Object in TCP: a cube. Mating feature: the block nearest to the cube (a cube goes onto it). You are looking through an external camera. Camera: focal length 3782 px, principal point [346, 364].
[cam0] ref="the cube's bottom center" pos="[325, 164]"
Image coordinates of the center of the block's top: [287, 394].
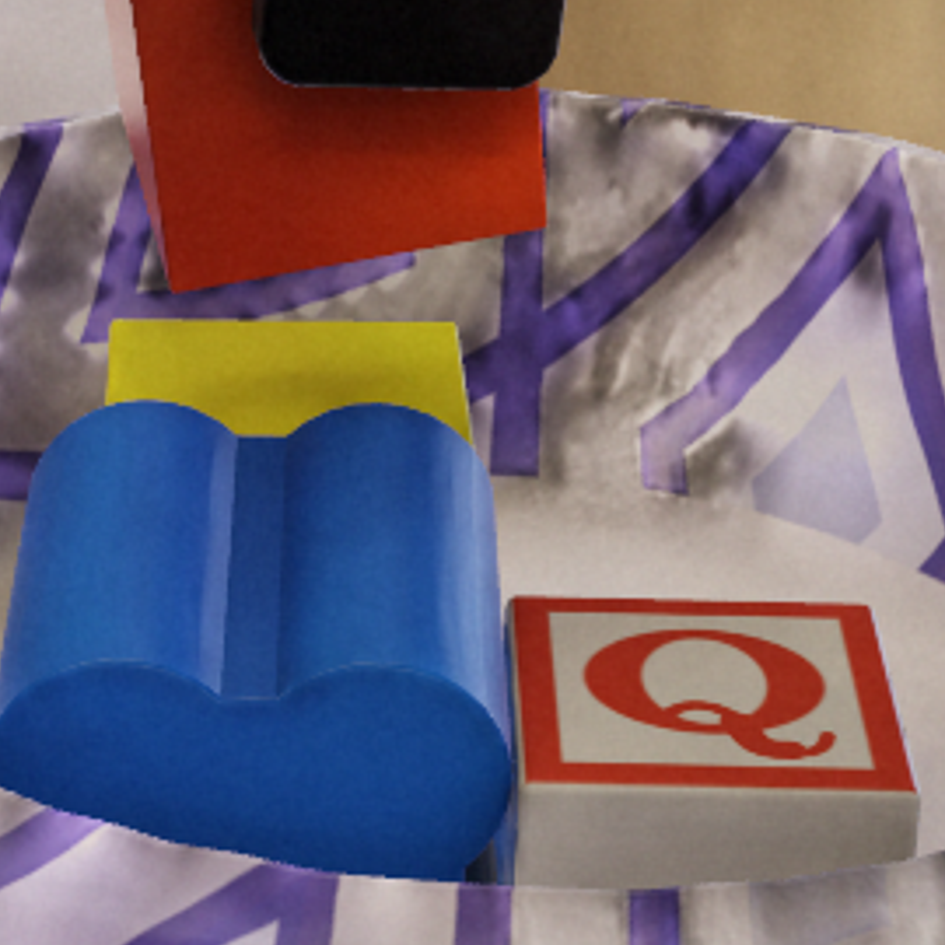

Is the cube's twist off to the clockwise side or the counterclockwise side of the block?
counterclockwise
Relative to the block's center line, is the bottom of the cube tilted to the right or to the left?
right
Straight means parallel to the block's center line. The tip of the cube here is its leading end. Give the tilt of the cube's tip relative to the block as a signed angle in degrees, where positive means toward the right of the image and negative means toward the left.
+6°
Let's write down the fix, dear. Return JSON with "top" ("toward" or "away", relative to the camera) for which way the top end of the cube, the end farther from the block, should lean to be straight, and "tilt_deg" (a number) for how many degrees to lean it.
{"top": "away", "tilt_deg": 9}
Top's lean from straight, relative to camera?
9° toward the camera.
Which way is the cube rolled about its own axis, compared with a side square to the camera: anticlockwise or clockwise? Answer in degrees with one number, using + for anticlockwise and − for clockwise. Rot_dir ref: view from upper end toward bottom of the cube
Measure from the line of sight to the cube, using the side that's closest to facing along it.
7
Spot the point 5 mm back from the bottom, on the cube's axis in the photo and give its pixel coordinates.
[320, 109]
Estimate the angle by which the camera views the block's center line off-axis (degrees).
64°
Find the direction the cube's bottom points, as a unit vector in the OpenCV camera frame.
[0.09, 0.81, 0.57]
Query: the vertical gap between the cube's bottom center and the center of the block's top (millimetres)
19.7 mm
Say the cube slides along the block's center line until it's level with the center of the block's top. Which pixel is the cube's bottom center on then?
[321, 391]
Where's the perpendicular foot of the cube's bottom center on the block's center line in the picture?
[291, 166]
